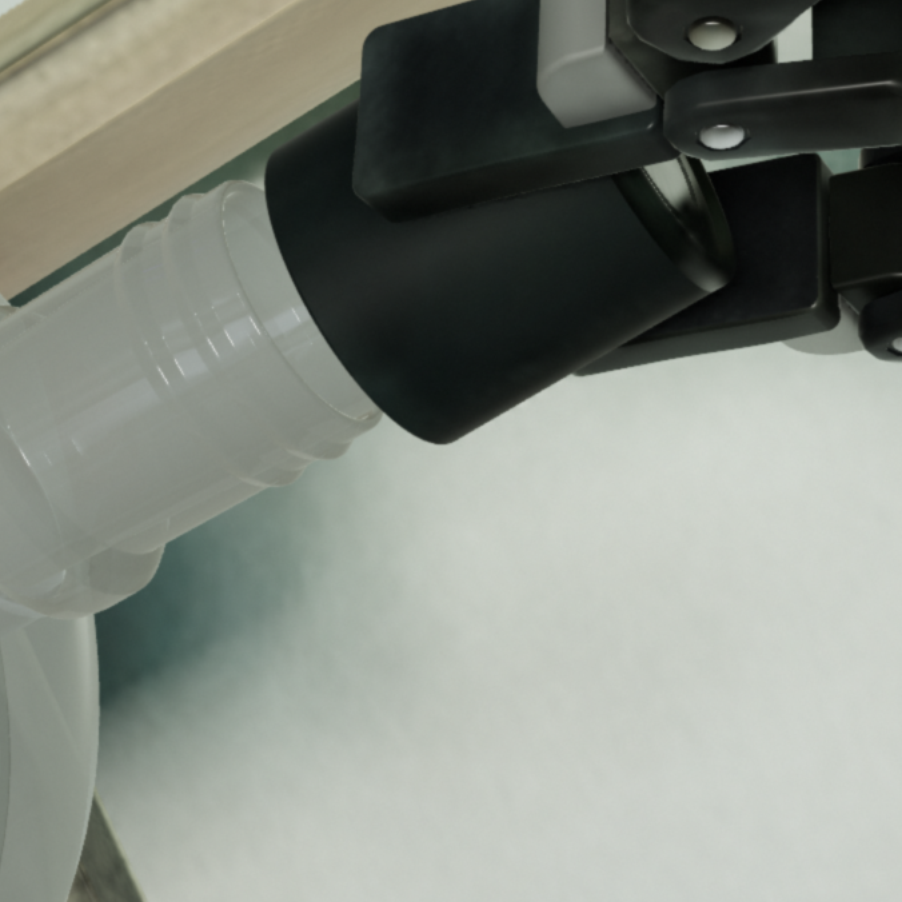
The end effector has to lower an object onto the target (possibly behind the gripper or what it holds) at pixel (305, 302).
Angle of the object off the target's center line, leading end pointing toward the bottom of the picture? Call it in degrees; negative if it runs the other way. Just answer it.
0
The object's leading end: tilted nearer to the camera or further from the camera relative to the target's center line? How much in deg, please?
further, 1°
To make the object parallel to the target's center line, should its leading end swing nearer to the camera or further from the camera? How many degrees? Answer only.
nearer, 1°
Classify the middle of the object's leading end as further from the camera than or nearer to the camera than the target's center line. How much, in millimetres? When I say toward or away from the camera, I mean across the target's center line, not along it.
further, 2 mm
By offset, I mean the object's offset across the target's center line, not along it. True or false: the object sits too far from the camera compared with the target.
True
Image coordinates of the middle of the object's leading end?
(365, 296)
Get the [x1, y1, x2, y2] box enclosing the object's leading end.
[262, 147, 461, 446]
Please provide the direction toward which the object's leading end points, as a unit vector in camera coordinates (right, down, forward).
[-0.85, 0.46, 0.26]
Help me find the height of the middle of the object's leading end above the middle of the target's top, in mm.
6 mm
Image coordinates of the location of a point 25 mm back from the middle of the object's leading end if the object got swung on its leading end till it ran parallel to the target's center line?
(539, 194)
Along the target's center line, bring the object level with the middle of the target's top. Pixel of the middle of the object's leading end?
(323, 321)
